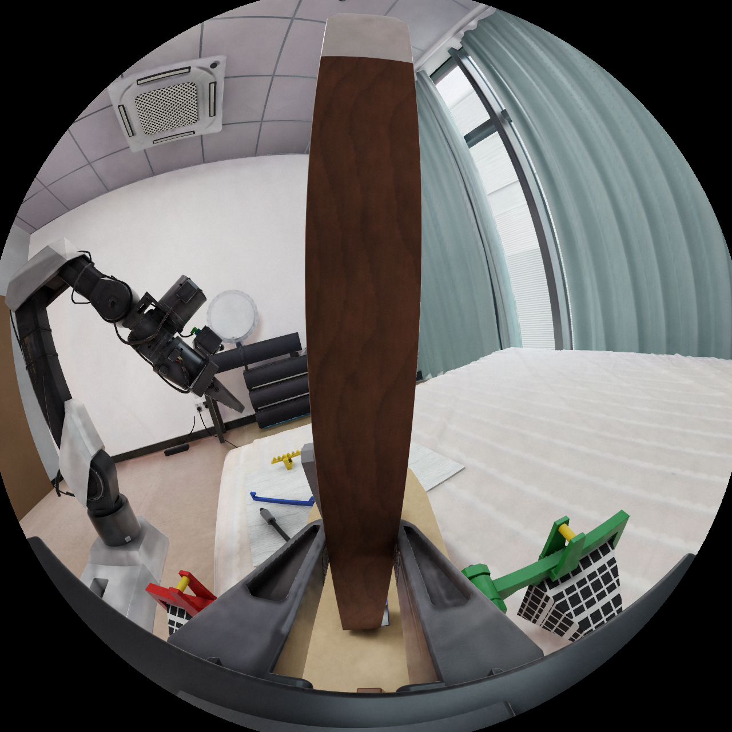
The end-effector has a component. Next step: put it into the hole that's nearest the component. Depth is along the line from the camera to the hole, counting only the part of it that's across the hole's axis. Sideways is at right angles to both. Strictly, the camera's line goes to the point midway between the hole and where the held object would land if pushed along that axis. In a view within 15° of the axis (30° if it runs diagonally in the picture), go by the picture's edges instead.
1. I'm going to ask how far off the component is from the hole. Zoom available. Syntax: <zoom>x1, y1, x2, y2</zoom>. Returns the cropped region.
<zoom>310, 540, 460, 690</zoom>
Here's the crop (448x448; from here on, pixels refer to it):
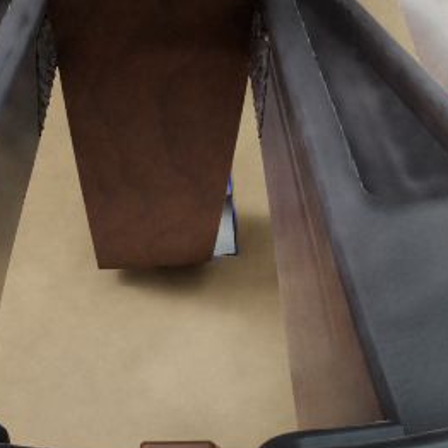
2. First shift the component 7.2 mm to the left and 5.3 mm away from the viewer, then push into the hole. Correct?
No. That move goes the wrong way. Swing the component's top 9.1° to the left and 11.6° away from the viewer, pivoting on its leading end. Twist it 5.0° clockwise, as seen from its top. Shift the component 7.2 mm to the right and 5.3 mm away from the viewer. Then push it straight in.
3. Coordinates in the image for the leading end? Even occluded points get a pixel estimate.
(150, 223)
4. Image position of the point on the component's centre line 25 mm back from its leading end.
(149, 183)
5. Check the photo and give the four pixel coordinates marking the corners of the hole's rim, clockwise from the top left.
(122, 150), (228, 138), (238, 253), (118, 264)
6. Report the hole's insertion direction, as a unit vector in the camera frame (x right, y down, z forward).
[0.21, 0.96, 0.16]
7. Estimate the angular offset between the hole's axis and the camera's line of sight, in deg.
29.9
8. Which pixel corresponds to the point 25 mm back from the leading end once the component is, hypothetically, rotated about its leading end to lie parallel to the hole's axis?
(118, 171)
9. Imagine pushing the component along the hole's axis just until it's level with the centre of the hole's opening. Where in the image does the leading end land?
(155, 231)
